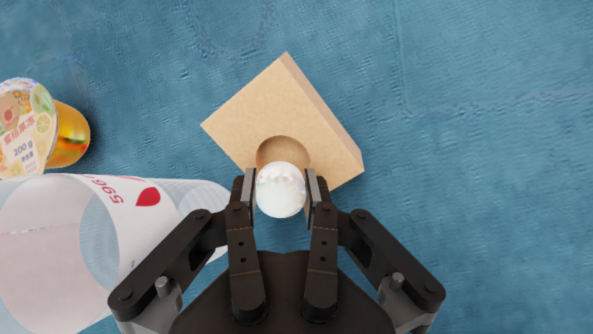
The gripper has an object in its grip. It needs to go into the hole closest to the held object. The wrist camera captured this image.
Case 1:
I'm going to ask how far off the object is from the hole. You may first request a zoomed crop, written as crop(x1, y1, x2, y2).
crop(200, 100, 340, 240)
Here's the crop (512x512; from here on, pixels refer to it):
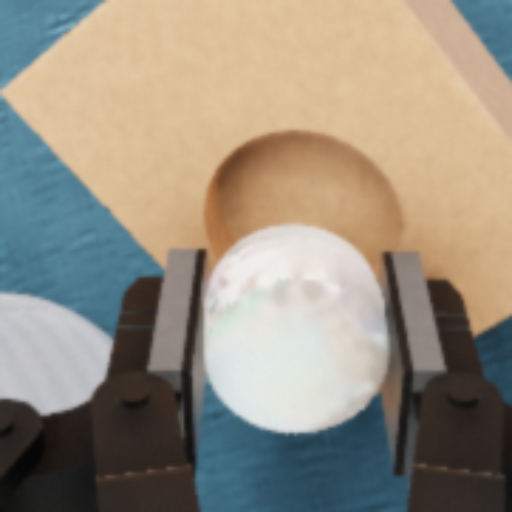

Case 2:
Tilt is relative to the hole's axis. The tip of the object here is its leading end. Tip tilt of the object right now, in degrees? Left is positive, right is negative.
+10°

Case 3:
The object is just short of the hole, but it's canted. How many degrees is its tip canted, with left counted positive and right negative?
+10°

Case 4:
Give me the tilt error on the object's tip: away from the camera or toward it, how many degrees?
Away from the camera, 5°

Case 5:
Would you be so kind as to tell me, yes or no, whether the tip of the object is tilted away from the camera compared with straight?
Yes

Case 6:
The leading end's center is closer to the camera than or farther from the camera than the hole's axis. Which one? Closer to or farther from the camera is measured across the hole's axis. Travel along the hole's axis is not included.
farther

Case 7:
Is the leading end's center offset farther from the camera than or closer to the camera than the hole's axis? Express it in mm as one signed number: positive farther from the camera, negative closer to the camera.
+8.5

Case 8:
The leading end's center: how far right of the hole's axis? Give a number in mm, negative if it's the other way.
+2.7
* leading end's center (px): (293, 303)
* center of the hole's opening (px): (303, 225)
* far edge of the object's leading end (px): (271, 375)
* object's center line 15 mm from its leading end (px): (296, 344)
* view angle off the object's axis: 28°
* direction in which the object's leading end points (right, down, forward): [-0.08, -0.43, 0.90]
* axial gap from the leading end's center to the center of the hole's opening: 13.8 mm
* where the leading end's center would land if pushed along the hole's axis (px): (304, 266)
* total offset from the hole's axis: 8.9 mm
